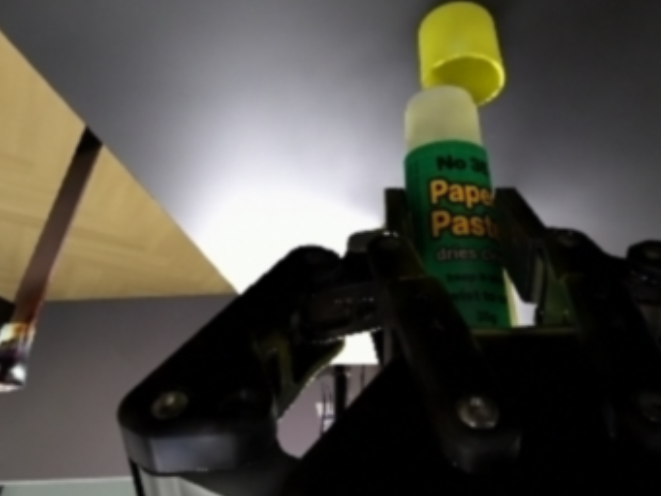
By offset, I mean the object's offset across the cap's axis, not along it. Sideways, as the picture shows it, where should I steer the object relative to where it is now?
Further right
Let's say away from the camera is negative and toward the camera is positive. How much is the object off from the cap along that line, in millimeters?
-5.6 mm
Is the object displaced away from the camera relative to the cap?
Yes
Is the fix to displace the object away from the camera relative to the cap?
No
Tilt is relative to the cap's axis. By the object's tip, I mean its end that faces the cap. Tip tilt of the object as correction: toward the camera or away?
As correction, the tip should be tilted 7° away from the camera.
